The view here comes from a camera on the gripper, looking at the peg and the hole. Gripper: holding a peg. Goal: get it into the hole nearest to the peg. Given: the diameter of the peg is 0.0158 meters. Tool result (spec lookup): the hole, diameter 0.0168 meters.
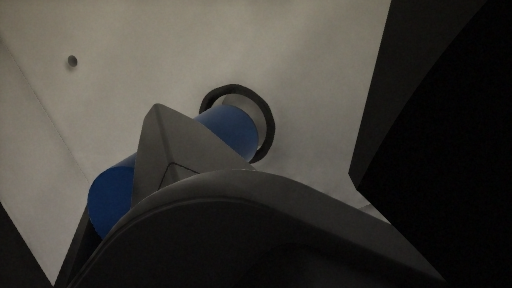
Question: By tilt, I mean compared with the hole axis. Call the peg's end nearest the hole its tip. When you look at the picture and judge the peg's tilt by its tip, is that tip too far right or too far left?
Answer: The tip is too far left.

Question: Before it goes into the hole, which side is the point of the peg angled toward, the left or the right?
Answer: It's angled toward the left.

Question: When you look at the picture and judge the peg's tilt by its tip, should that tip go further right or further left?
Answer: The tip should go further right.

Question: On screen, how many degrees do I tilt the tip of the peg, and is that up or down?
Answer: 3°, up

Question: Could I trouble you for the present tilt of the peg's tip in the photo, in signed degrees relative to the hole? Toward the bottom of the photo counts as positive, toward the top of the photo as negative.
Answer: +3°

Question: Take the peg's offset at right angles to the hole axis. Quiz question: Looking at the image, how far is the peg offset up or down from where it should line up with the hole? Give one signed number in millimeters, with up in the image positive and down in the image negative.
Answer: +1.5 mm

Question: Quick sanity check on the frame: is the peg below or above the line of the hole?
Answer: Above

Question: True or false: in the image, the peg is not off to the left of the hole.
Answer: True
